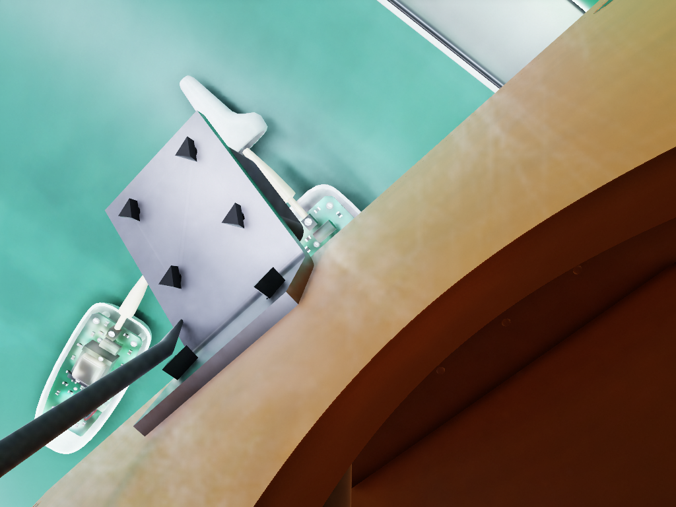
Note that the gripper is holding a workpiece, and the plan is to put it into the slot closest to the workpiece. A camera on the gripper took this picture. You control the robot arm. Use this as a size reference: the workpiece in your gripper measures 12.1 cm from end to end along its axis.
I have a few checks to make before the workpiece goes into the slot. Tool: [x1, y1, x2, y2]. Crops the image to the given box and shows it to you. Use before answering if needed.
[190, 80, 310, 200]
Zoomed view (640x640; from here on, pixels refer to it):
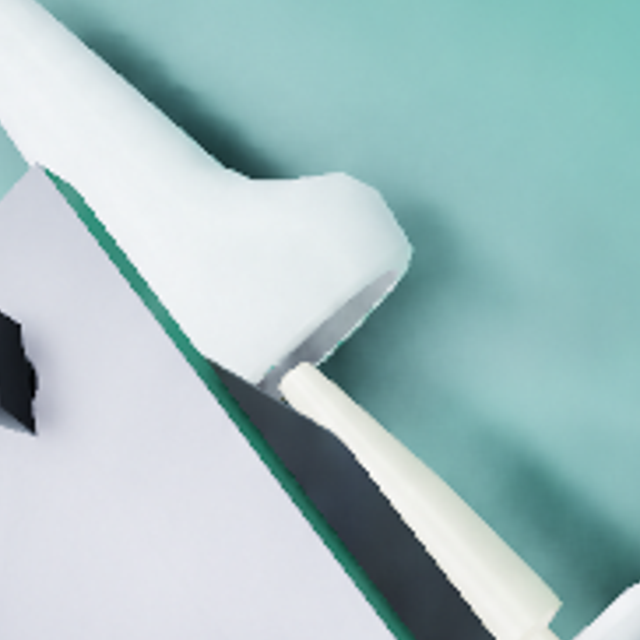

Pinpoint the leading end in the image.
(293, 374)

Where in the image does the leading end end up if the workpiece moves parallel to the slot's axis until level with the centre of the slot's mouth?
(270, 348)

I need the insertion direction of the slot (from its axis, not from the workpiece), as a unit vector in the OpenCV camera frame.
[-0.65, -0.74, -0.16]

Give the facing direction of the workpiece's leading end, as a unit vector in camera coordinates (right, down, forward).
[-0.67, -0.73, -0.14]

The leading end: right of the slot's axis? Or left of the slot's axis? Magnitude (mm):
Left, 0.3 mm

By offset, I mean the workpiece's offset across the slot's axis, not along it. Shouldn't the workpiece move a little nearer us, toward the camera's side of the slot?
No

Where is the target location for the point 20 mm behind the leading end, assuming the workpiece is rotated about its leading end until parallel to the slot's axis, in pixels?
(482, 590)

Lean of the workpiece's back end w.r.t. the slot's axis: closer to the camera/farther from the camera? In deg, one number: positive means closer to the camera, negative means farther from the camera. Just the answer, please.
+1

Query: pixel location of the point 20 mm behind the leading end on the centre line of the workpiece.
(486, 586)

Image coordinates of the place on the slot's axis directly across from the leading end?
(314, 393)

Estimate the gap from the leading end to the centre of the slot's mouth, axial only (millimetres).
2.4 mm

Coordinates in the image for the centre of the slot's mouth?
(292, 368)
